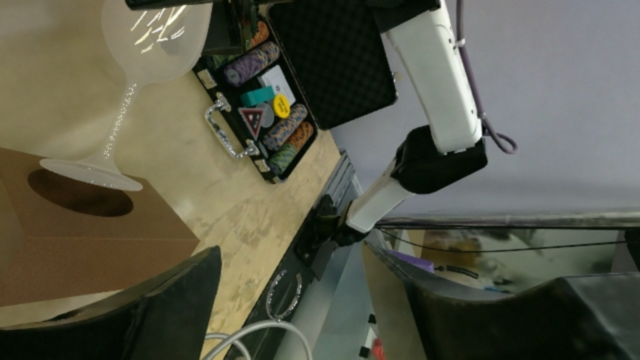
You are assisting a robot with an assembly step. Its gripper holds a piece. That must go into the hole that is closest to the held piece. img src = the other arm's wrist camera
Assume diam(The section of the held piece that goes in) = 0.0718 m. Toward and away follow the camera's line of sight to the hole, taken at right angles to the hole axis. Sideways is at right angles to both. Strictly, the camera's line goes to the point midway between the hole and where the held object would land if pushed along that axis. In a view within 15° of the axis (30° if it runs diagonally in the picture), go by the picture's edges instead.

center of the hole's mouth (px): [86, 192]
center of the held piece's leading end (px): [95, 177]
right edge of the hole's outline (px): [133, 207]
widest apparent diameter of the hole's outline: 110 px
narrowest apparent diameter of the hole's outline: 39 px
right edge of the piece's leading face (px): [141, 189]
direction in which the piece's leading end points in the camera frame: [-0.34, 0.94, -0.07]
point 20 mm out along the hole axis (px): [97, 172]
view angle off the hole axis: 65 degrees
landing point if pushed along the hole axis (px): [86, 192]
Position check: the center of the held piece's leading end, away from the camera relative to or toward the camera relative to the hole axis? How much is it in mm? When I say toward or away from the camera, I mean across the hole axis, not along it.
0 mm
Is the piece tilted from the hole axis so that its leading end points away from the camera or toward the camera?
toward
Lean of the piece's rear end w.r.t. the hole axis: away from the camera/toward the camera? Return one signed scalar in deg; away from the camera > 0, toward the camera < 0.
14
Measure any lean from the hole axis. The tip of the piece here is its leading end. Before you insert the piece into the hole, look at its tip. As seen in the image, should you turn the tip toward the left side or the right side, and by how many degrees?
The left side, 7 degrees
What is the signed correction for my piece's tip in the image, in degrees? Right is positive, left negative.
-7°
